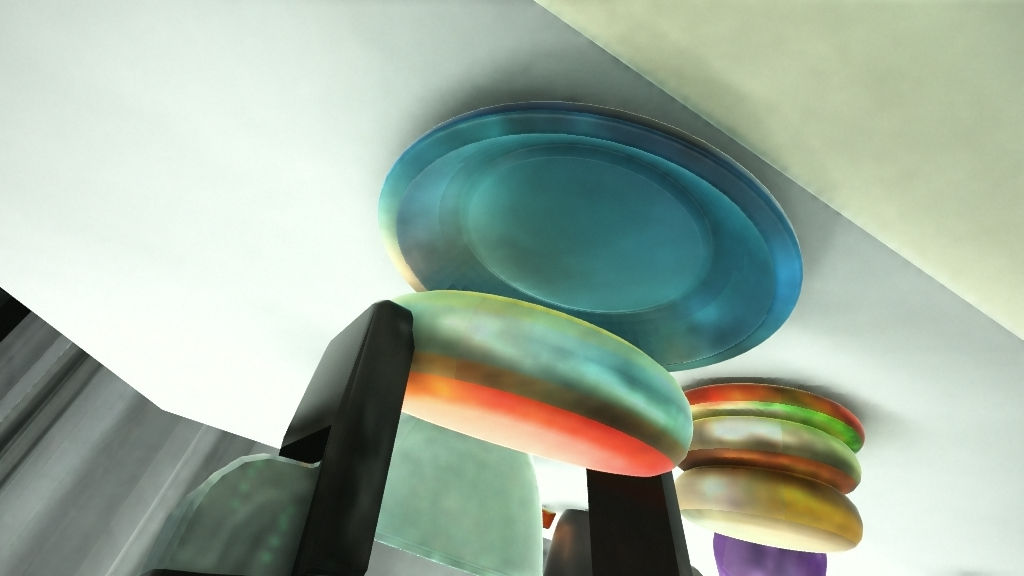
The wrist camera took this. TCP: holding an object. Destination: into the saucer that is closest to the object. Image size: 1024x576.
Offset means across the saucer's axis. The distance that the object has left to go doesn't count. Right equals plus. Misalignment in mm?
-6.0 mm
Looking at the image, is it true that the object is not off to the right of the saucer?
Yes
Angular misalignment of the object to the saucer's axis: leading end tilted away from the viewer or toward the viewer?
toward
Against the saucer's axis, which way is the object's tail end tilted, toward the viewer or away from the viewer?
away
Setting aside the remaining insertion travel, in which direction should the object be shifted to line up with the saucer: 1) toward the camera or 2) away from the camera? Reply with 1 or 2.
1
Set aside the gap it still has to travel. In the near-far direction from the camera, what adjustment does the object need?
Move it nearer the camera.
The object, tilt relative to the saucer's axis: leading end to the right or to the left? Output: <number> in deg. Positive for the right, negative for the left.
+1.4
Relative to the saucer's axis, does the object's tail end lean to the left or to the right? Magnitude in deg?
left, 1.4 degrees
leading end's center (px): [531, 353]
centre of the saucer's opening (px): [572, 285]
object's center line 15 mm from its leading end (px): [514, 417]
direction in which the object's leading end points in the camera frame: [0.27, -0.87, 0.41]
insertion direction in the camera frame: [0.24, -0.81, 0.54]
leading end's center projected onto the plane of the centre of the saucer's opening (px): [547, 288]
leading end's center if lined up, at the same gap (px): [558, 352]
